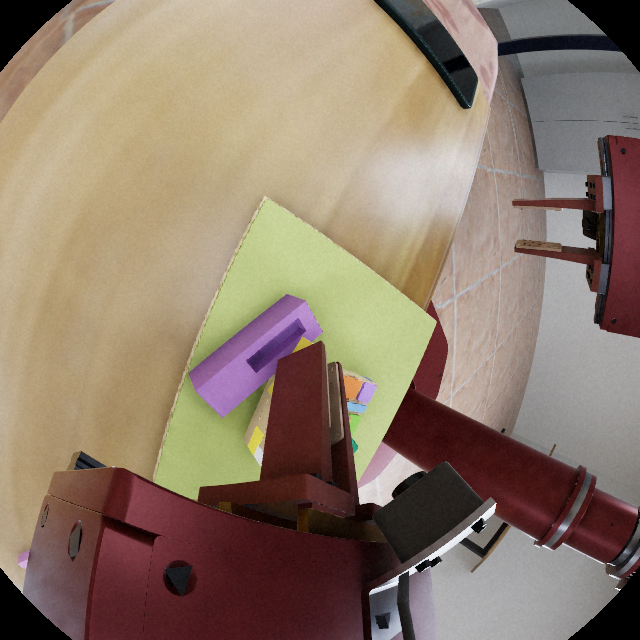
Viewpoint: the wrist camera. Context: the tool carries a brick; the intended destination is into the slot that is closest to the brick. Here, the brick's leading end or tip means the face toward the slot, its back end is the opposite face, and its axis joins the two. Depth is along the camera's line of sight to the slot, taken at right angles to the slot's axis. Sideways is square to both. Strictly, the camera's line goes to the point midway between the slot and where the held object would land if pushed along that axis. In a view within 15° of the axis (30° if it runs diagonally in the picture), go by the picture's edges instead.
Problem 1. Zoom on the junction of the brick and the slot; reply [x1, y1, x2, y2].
[210, 260, 370, 420]
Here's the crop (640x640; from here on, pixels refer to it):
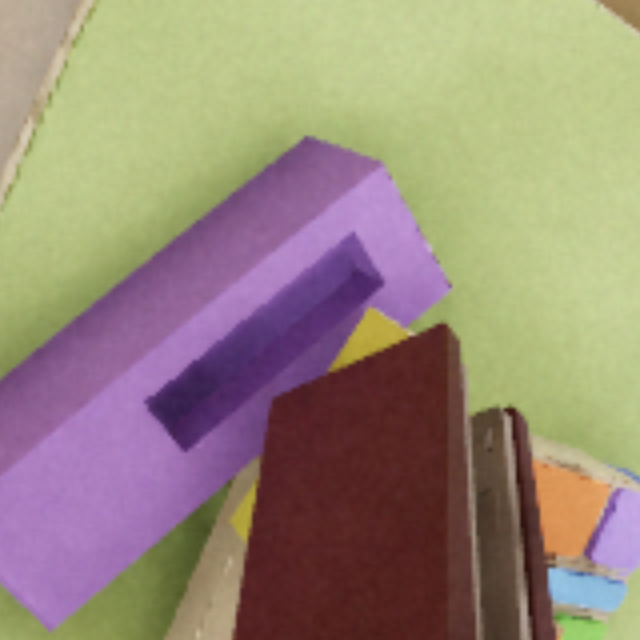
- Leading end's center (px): [321, 427]
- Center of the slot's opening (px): [269, 341]
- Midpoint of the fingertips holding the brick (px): [400, 417]
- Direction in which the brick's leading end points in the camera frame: [-0.51, -0.28, 0.81]
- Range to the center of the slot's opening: 13.5 cm
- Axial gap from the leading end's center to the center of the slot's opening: 4 mm
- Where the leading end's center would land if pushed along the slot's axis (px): [308, 417]
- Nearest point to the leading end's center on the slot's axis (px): [282, 350]
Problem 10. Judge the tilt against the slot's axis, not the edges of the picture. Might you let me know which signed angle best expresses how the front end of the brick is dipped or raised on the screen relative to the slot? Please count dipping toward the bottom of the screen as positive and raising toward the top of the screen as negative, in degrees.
-4°
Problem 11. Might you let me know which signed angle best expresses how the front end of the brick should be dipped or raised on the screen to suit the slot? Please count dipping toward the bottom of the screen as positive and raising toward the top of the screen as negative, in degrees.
+4°
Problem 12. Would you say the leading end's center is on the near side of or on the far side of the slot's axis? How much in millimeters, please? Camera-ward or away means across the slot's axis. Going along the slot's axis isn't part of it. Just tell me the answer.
Far side, 11 mm
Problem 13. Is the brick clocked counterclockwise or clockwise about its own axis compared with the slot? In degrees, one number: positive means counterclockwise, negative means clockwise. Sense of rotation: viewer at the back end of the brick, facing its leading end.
22
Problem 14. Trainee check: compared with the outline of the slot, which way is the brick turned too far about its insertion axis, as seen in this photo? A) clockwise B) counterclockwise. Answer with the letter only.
B
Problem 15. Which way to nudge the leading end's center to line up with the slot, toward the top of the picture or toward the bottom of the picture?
Up
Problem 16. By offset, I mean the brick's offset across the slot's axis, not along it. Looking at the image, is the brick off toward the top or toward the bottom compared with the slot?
It's off toward the bottom of the image.
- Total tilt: 4°
